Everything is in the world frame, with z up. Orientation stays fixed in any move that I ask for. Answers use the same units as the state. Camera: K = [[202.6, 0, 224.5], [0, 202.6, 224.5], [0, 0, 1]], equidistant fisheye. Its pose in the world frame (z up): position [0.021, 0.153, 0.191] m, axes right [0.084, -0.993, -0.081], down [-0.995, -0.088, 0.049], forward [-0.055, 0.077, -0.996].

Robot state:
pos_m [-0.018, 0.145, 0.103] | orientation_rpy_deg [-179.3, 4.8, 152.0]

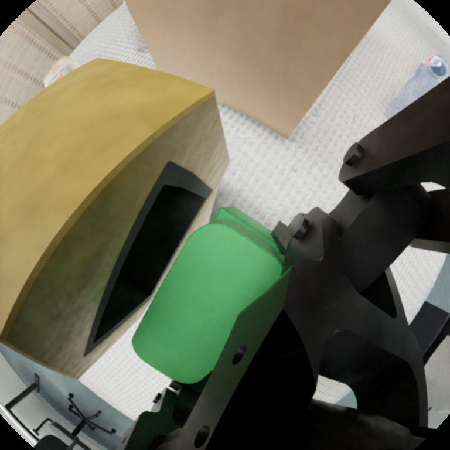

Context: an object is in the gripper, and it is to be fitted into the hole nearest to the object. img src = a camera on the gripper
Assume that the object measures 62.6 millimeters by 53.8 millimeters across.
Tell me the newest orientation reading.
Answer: [-179.3, 4.8, 152.0]
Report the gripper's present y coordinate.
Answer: 0.145 m
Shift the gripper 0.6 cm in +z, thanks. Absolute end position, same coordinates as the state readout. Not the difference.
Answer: [-0.018, 0.145, 0.109]
